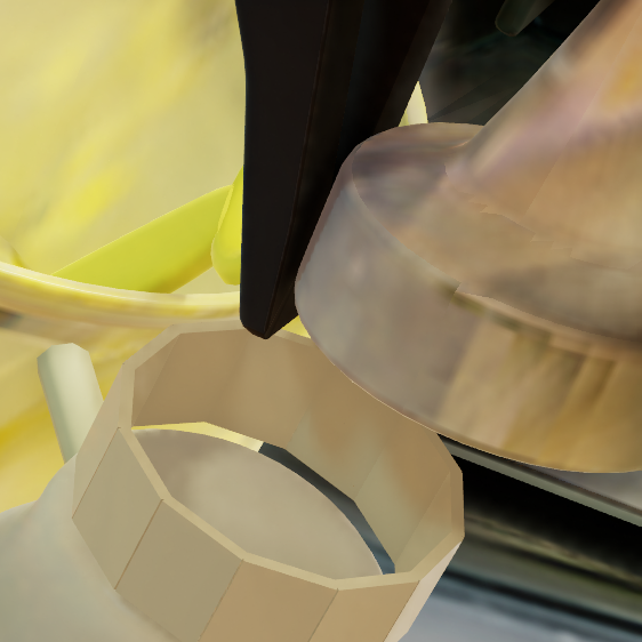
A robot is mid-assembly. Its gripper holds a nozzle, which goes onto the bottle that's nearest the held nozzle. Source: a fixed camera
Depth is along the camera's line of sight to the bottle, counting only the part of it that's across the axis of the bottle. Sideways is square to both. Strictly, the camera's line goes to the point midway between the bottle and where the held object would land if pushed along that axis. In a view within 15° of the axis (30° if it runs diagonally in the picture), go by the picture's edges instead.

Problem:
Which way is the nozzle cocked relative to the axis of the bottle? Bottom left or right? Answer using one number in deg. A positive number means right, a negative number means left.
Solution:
+8

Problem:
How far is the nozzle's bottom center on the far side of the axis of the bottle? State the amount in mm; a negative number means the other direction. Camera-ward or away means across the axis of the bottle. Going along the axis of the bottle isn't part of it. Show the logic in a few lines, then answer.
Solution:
Bottom at (497, 359), bottle at (292, 450)
Gap along the axis ≈ 14.6 mm
Pushed straight on, it lands at (439, 458)
Its miss has a component of 65.0 px away from the camera
Scale that way ≈ 5.81 px/mm
Offset = 65.0 / 5.81 = 11.2 mm
=> +11.2

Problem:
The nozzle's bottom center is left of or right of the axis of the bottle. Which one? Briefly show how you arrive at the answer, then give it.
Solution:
Bottom at (497, 359), bottle at (292, 450)
Gap along the axis ≈ 14.6 mm
Pushed straight on, it lands at (439, 458)
Its miss has a component of 131.3 px right
Scale that way ≈ 9.69 px/mm
Offset = 131.3 / 9.69 = 13.6 mm
=> right

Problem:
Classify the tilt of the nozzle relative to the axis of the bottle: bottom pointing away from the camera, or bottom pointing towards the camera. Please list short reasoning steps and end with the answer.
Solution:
Bottom at (497, 359)
30 mm back along its center line: (592, 108)
If it were straight, that would be at (624, 140)
The difference has a component of 16.1 px away from the camera
At about 5.35 px/mm, that's 16.1 / 5.35 = 3.0 mm
Its tail end leans asin(3.0 / 30) = 6° that way, so its bottom points towards the camera
=> towards
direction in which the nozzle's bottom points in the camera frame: [-0.23, 0.81, 0.53]
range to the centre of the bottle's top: 40.4 cm
